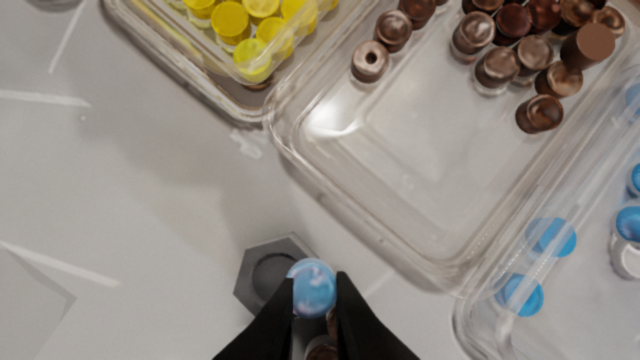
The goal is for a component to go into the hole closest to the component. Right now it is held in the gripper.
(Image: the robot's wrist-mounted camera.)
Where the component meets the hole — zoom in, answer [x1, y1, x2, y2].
[190, 120, 430, 360]
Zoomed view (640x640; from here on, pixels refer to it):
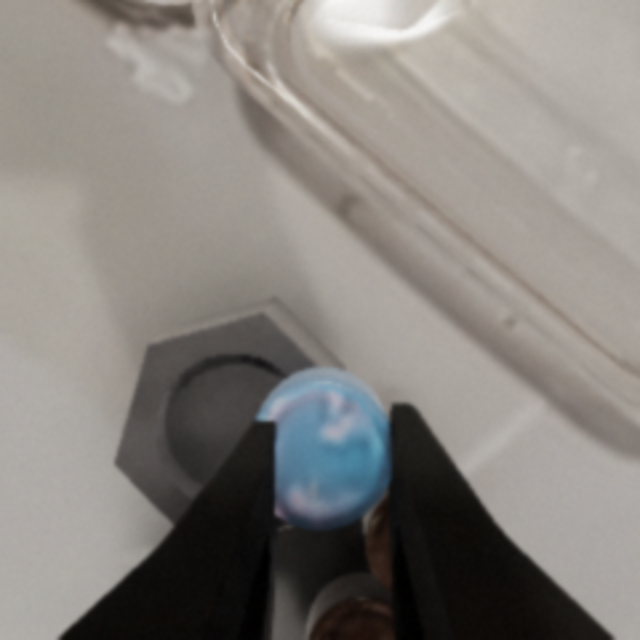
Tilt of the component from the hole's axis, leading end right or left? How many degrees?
0.8° right
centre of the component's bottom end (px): x=322, y=432
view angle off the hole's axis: 15.1°
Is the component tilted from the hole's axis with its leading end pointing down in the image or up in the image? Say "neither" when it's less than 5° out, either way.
neither
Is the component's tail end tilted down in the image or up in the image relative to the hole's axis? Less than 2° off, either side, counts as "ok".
ok
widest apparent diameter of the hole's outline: 158 px
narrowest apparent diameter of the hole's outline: 152 px
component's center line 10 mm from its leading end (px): x=321, y=451
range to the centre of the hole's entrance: 12.9 cm
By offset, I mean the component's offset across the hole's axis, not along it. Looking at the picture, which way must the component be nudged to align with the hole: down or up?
Down
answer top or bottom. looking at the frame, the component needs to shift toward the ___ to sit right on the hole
bottom
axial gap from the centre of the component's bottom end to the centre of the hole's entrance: 5.0 mm
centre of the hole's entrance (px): x=232, y=431
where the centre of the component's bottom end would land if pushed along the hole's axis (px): x=322, y=424
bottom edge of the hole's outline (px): x=231, y=510
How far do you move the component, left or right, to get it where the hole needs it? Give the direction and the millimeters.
13.8 mm left
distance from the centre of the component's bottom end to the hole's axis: 13.8 mm
